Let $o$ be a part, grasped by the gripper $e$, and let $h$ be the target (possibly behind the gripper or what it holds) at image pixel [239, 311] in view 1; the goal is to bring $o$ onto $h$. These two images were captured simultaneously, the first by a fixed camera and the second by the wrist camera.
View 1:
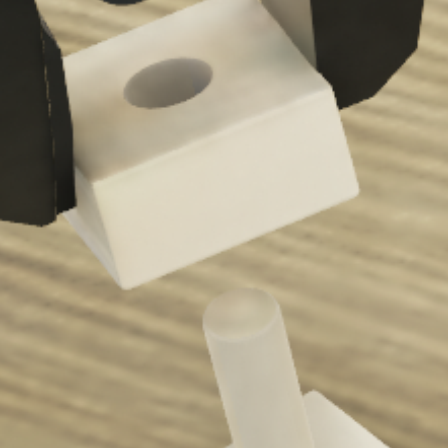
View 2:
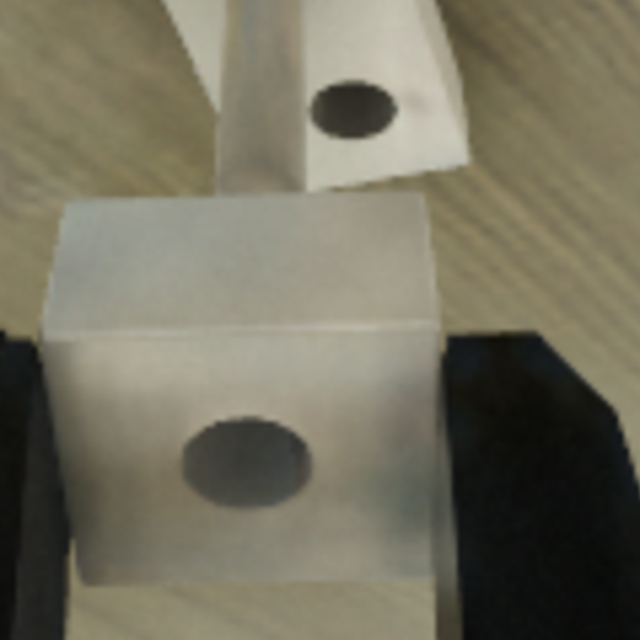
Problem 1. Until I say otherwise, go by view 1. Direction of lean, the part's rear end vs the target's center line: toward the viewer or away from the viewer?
Away

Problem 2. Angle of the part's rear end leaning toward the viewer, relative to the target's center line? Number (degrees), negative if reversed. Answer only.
-11

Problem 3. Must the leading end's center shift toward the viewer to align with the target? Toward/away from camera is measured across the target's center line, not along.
Yes

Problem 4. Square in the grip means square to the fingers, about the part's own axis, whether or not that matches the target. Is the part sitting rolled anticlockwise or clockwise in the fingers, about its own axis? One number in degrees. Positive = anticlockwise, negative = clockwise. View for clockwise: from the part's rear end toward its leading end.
1
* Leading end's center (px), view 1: [200, 191]
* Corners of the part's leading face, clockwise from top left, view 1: [39, 186], [274, 90], [365, 195], [122, 296]
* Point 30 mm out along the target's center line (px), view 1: [190, 122]
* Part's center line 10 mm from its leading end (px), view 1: [179, 118]
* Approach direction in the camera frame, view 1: [0.17, 0.74, 0.66]
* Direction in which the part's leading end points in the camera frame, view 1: [0.22, 0.83, 0.51]
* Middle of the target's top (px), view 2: [259, 193]
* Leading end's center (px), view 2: [252, 317]
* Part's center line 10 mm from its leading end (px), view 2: [249, 412]
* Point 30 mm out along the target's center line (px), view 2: [250, 497]
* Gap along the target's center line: 16.2 mm
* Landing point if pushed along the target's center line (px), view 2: [257, 168]
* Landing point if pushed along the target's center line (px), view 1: [226, 292]
